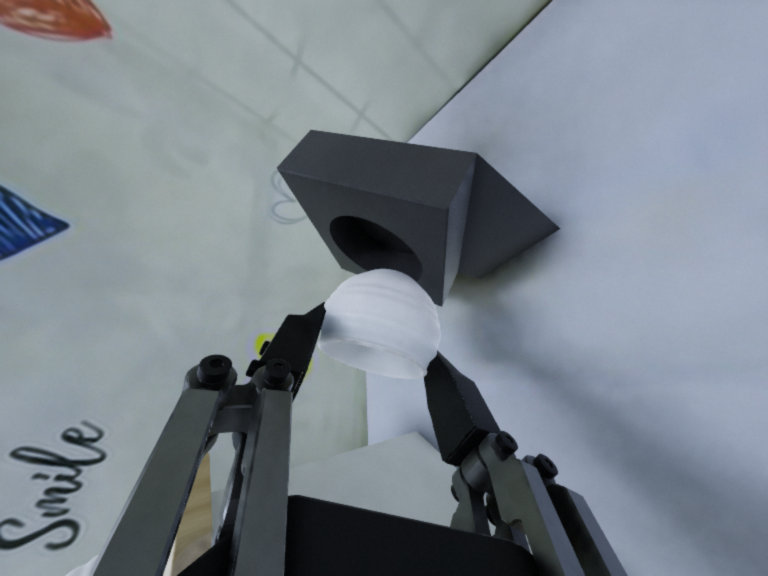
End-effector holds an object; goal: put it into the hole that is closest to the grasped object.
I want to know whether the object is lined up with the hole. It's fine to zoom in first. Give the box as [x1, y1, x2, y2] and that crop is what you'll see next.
[260, 140, 590, 470]
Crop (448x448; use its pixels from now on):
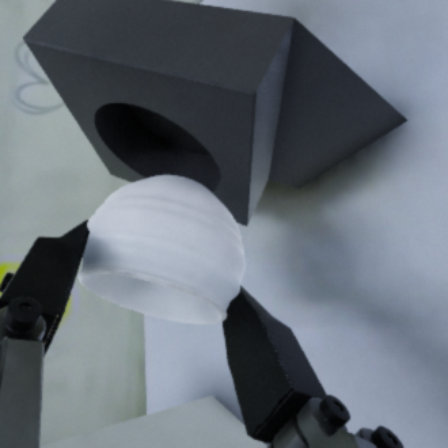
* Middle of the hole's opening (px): [155, 155]
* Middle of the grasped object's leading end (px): [179, 196]
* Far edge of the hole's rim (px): [146, 178]
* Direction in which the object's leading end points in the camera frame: [0.24, -0.84, 0.49]
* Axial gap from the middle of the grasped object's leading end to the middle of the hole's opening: 18.3 mm
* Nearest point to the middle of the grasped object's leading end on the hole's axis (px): [137, 186]
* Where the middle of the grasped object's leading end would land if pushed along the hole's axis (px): [197, 161]

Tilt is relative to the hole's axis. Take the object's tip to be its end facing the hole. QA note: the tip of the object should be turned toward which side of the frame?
Right

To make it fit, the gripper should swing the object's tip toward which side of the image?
Right

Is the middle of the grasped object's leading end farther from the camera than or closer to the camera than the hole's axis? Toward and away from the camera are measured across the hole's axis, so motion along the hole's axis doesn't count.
Closer

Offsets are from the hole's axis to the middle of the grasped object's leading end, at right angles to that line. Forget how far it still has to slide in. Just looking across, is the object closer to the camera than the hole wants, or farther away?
closer

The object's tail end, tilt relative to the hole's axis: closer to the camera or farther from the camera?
Closer

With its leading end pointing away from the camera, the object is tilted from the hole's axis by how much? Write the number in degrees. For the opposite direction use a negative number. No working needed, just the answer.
+11

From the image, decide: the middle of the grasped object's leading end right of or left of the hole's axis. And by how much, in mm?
Right, 18.1 mm

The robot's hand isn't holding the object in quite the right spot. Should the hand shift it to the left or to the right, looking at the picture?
It should shift it to the left.
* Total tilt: 15°
